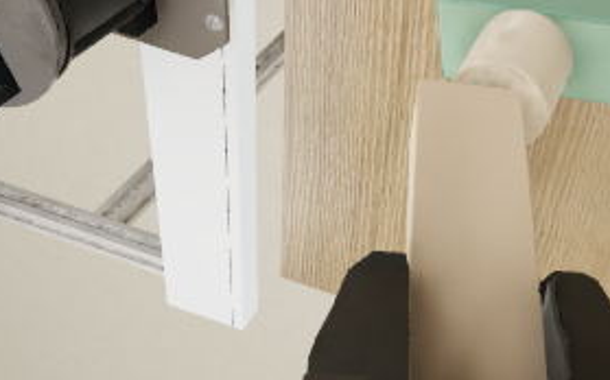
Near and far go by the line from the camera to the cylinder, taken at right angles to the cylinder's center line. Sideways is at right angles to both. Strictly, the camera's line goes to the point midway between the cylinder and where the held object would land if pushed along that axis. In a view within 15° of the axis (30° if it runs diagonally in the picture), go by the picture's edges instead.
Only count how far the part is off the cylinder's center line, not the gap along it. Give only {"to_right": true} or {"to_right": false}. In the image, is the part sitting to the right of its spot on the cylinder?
{"to_right": false}

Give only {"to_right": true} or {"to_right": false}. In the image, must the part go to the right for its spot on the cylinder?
{"to_right": true}

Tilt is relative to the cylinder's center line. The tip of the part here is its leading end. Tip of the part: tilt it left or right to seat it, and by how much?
Right by 19°

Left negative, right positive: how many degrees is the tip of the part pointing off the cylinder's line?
-19°
